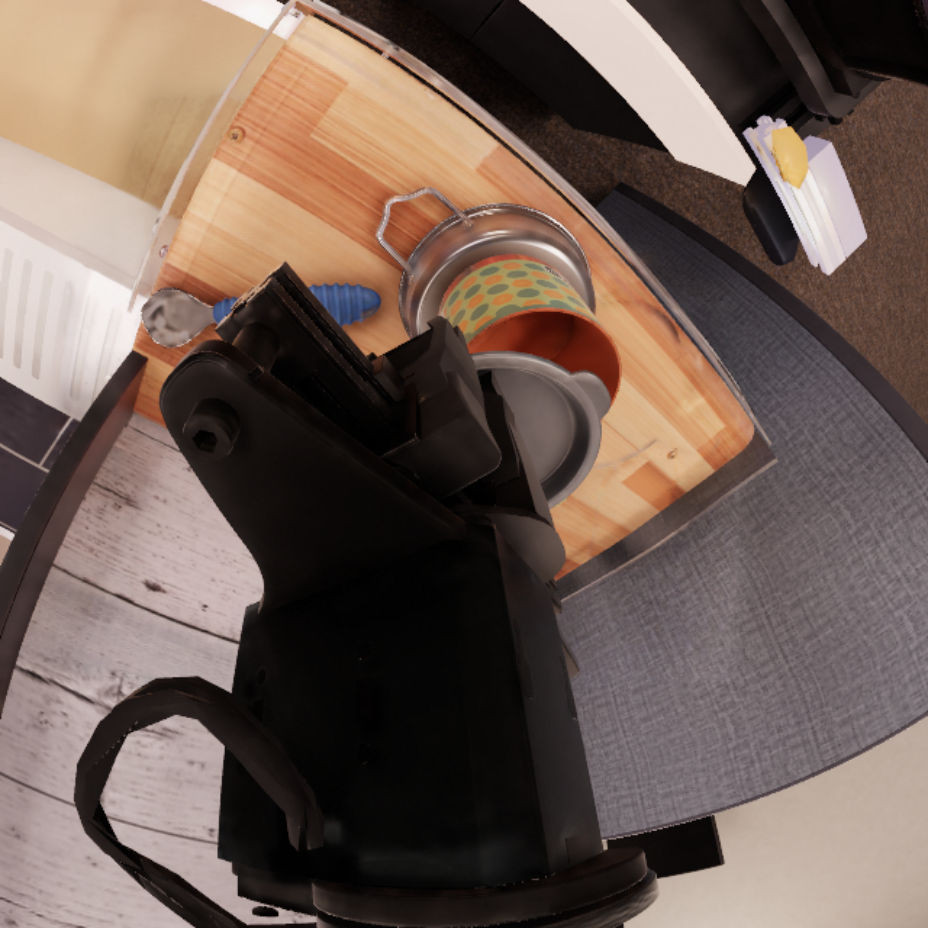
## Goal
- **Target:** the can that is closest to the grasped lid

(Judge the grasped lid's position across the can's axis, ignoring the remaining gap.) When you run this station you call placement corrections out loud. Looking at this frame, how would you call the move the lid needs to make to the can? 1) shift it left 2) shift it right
2

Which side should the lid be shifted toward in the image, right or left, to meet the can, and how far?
Right, 20.4 mm

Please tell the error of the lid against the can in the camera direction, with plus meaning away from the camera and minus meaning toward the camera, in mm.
-9.9 mm

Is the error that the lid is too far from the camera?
No
